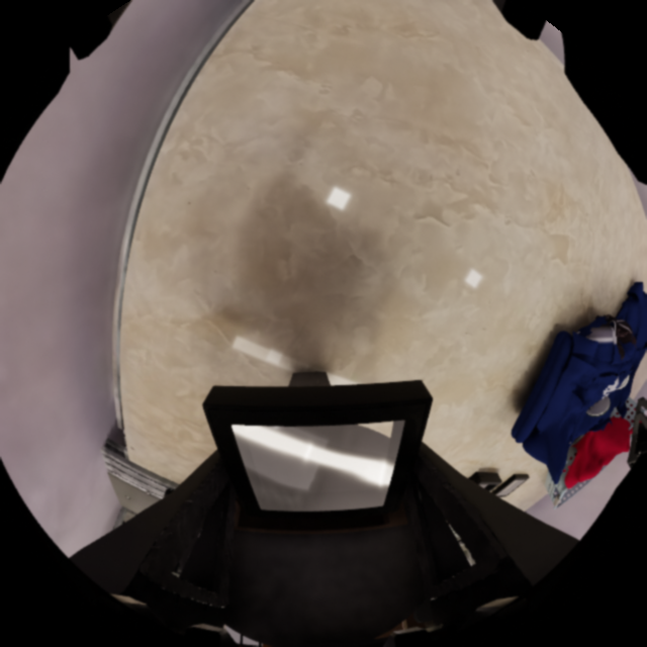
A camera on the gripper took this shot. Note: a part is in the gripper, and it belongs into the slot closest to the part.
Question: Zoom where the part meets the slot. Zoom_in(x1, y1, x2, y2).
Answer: zoom_in(200, 340, 490, 630)
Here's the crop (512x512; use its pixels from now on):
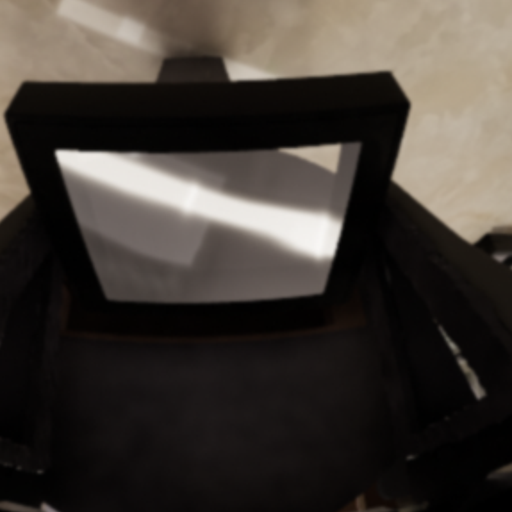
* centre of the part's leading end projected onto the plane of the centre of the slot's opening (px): (215, 304)

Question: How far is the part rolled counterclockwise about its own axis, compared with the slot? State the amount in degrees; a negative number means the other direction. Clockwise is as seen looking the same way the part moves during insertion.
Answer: 0

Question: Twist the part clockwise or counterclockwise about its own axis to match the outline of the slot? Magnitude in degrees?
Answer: 0°

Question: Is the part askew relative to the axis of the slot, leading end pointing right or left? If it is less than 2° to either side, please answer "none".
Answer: none
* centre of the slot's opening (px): (191, 310)
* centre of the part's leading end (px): (215, 299)

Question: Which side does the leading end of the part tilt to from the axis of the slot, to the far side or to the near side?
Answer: near side
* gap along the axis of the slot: 3.1 mm

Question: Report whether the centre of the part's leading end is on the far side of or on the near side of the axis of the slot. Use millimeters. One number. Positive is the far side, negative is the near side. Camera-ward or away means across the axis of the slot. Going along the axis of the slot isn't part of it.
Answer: 1.3

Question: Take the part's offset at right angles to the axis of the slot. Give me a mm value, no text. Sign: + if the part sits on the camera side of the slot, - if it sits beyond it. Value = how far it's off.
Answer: -1.3
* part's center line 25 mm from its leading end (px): (212, 250)
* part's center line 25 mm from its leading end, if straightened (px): (212, 258)
